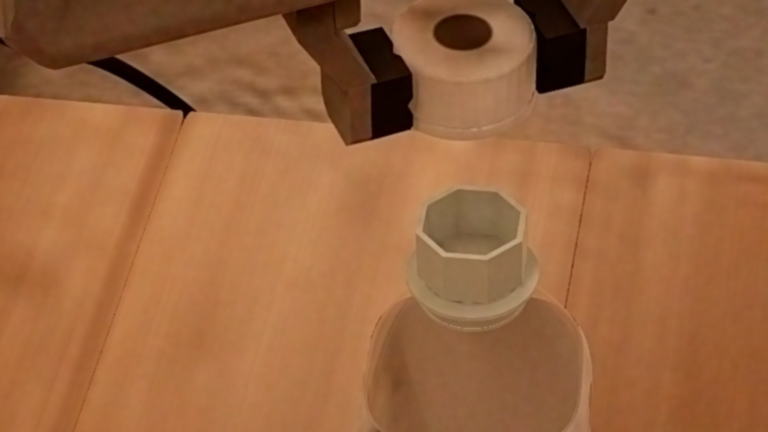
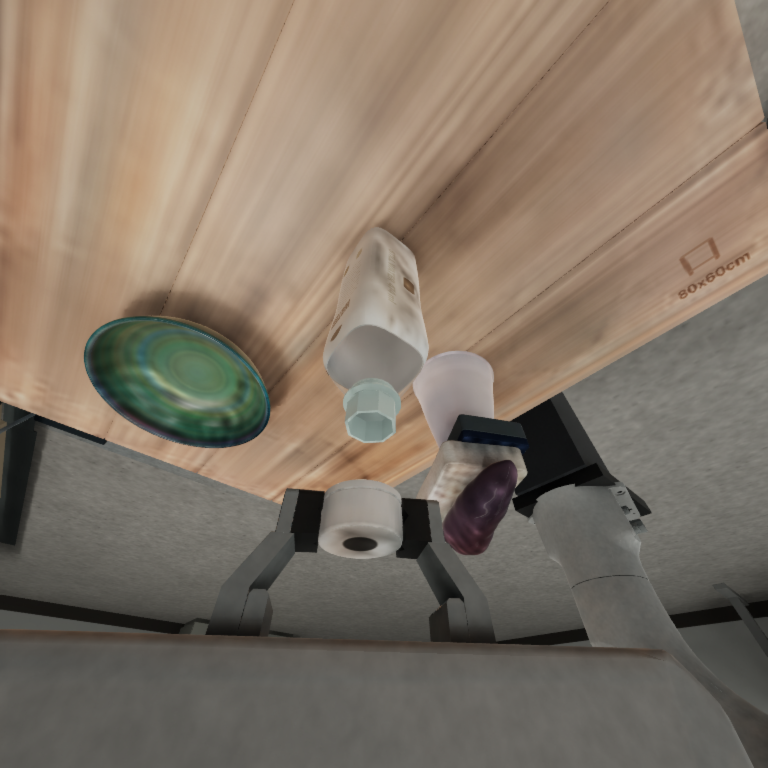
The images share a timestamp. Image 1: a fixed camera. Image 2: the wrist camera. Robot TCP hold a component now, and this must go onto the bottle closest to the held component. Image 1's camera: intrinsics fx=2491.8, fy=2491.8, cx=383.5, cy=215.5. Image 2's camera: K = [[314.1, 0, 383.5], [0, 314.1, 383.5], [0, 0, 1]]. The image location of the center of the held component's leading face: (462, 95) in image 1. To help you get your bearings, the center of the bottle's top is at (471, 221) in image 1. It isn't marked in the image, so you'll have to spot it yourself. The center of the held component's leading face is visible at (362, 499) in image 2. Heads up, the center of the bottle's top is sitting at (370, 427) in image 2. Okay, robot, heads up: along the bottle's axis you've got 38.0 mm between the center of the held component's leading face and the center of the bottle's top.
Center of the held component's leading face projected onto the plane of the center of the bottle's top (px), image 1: (465, 223)
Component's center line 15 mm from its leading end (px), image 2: (360, 537)
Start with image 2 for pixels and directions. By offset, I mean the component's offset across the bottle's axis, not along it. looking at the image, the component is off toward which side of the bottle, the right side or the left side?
the left side
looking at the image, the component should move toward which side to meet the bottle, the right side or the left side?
the right side
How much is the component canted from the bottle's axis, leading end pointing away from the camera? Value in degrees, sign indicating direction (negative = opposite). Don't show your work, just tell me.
0
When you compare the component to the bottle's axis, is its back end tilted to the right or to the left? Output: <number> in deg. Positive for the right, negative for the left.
+1
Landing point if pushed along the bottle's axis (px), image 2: (367, 427)
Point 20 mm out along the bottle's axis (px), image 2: (368, 461)
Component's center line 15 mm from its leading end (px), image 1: (462, 41)
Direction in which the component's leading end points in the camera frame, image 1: [0.02, 0.74, 0.67]
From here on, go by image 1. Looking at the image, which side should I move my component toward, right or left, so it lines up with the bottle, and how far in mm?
Right, 1.4 mm
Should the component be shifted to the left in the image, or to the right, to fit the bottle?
It should be shifted to the right.
